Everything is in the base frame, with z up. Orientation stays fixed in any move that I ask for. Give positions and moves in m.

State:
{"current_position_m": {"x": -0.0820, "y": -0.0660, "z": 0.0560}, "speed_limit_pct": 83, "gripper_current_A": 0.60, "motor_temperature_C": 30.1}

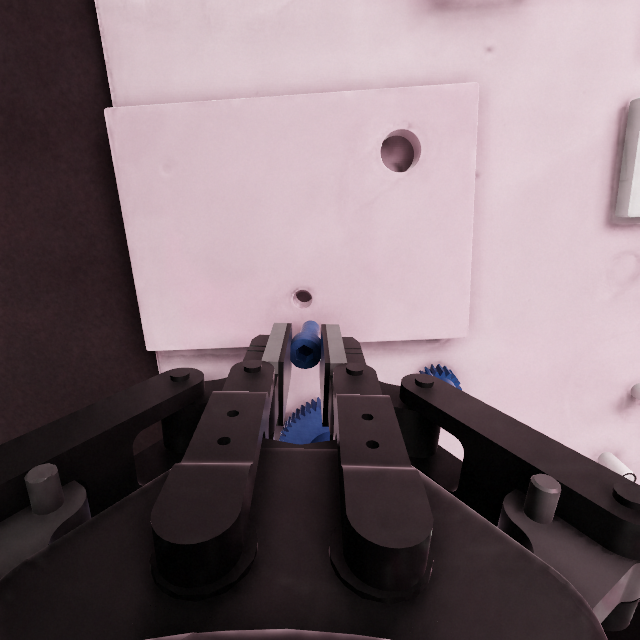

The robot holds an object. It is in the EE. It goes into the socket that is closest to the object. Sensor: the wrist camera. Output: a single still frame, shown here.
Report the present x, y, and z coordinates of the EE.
{"x": -0.0820, "y": -0.0660, "z": 0.0560}
